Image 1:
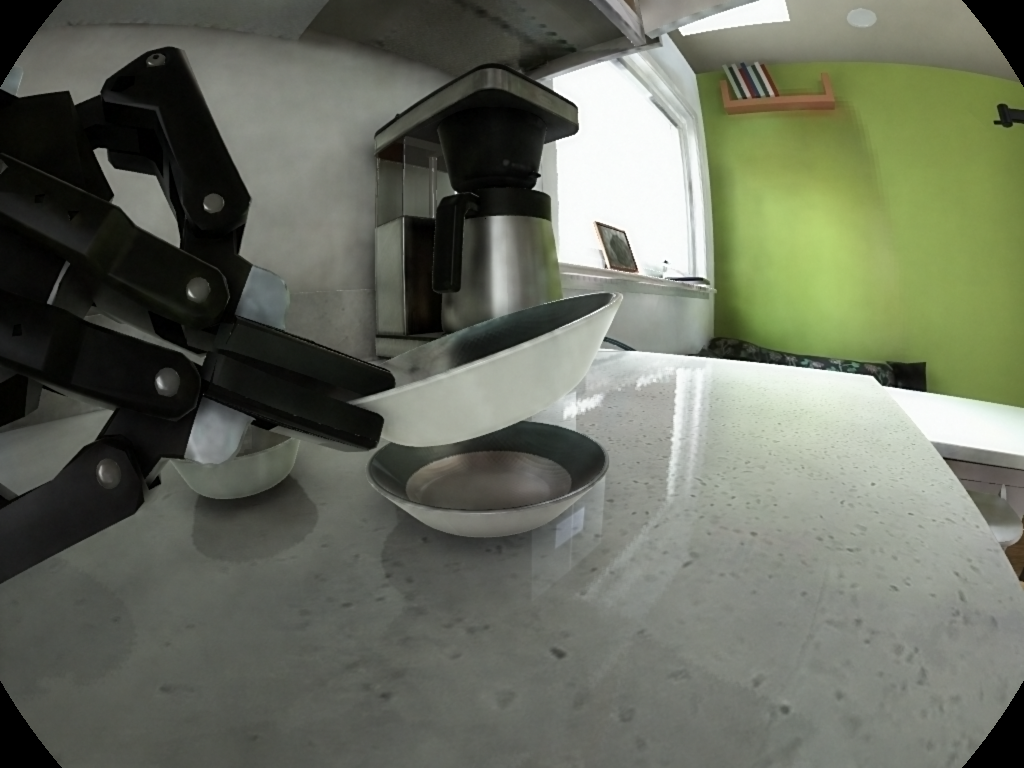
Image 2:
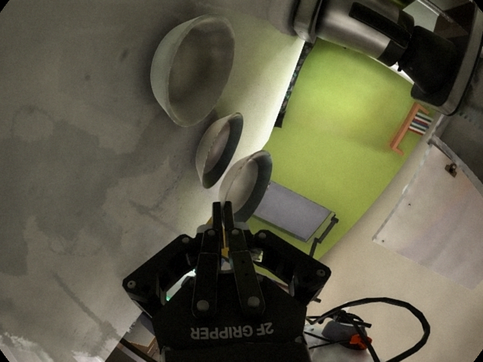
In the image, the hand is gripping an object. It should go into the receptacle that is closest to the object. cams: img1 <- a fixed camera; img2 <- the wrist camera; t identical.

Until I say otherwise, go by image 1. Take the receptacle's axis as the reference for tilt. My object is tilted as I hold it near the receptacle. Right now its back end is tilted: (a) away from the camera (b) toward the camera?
b
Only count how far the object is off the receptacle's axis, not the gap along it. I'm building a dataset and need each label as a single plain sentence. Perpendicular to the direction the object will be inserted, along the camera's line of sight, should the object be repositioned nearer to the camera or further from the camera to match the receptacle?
It should be repositioned further from the camera.
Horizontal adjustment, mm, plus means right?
-1.5 mm
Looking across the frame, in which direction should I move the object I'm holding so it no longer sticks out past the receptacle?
To the left.
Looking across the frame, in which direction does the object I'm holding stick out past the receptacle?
To the right.
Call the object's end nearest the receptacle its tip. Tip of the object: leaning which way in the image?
Right
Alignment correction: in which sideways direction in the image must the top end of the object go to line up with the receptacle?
Right
